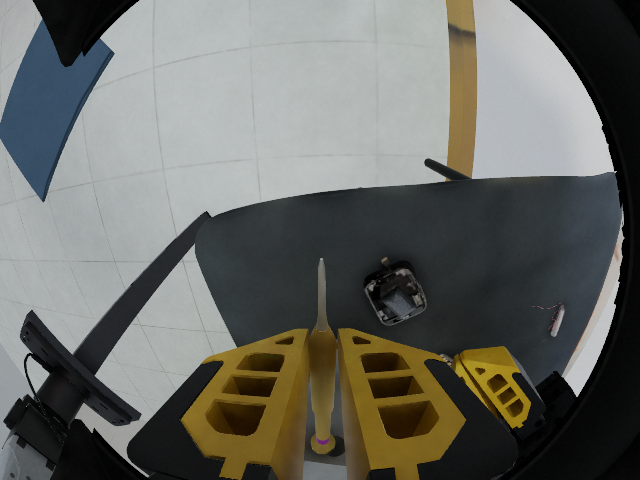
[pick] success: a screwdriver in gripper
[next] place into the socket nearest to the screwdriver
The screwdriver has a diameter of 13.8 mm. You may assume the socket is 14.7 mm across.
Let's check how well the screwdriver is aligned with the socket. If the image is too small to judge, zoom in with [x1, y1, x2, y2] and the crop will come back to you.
[280, 380, 380, 480]
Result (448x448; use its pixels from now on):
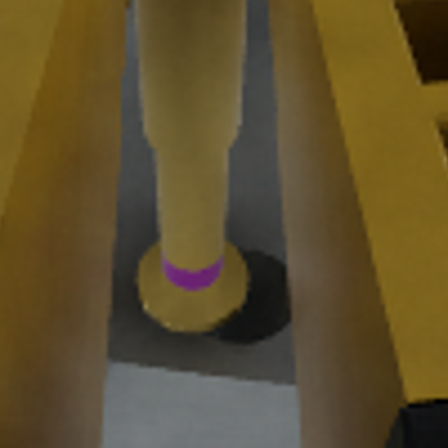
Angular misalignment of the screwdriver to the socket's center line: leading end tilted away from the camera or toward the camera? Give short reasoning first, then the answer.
If it were straight, the screwdriver would be seen about 24° from end-on
It's seen about 21° from end-on
Its tail end leans 24 - 21 = 3° toward the camera, so its leading end points away from the camera
=> Away
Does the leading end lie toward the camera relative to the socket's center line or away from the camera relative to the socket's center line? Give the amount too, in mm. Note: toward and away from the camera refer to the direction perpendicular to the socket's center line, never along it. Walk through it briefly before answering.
Leading end at (192, 287), socket at (241, 295)
Gap along the axis ≈ 3.5 mm
Pushed straight in, it lands at (192, 297)
Its miss has a component of 3.1 px toward the camera
Scale that way ≈ 6.46 px/mm
Offset = 3.1 / 6.46 = 0.5 mm
=> Toward, 0.5 mm
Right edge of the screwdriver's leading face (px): (247, 288)
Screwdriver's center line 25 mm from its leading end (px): (192, 215)
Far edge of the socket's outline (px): (242, 248)
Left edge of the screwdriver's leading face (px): (138, 285)
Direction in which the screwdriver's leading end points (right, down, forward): [0.01, 0.88, 0.47]
